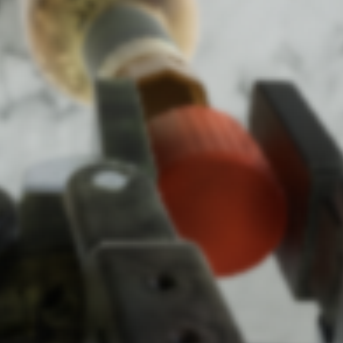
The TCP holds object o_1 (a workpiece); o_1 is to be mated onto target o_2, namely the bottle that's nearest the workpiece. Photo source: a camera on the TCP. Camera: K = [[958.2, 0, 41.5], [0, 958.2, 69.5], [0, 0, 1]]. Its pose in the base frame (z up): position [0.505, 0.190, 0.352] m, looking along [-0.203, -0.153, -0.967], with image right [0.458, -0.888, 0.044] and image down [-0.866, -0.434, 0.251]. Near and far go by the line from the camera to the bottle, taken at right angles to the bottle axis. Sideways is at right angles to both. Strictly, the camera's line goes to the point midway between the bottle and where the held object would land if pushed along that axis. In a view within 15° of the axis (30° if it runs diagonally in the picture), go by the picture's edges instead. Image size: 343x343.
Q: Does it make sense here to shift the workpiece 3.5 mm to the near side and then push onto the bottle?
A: Not yet. Tilt the workpiece's tail end 4 degrees right and 6 degrees to the near side, pivoting on its leading end. Then make that move, and slide it straight on.

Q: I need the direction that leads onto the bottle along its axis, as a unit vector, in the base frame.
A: [0.00, 0.00, -1.00]

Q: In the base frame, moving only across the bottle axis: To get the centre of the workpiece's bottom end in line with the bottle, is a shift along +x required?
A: Yes

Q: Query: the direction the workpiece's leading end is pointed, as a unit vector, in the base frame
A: [0.12, 0.05, -0.99]

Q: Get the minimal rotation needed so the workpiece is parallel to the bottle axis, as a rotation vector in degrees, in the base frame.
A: [-3, 7, 0]
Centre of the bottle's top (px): x=164, y=115
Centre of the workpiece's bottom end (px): x=191, y=165
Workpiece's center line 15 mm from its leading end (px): x=208, y=209
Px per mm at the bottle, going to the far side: 4.9
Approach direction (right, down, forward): [-0.04, -0.25, 0.97]
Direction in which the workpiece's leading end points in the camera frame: [-0.03, -0.38, 0.93]
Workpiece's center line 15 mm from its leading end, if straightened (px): x=210, y=198
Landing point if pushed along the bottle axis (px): x=172, y=130
